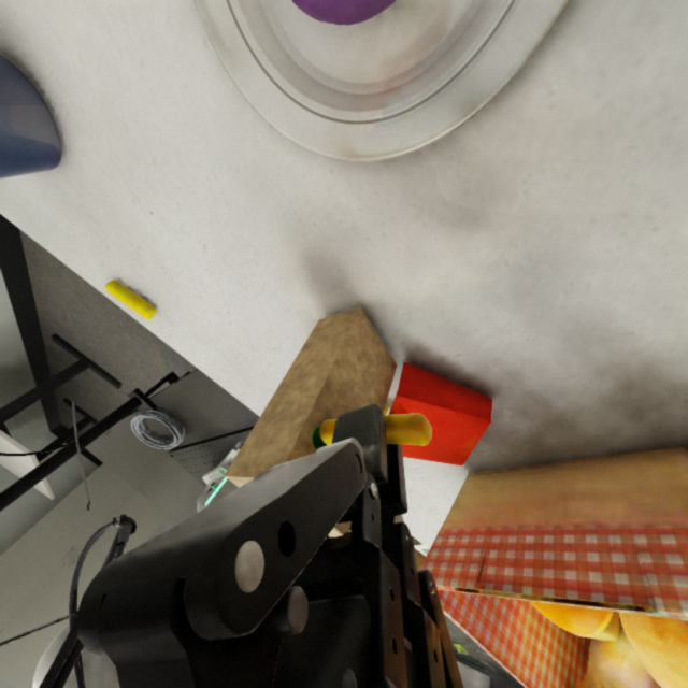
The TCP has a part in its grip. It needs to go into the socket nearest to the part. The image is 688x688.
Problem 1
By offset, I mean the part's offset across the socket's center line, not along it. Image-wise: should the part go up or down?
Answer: Down

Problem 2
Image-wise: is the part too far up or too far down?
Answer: Too far up

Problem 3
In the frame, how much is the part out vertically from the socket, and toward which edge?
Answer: 3.3 mm, toward the top edge

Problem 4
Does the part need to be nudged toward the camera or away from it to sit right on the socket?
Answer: Toward it

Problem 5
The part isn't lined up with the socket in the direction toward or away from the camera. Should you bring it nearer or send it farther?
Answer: Nearer
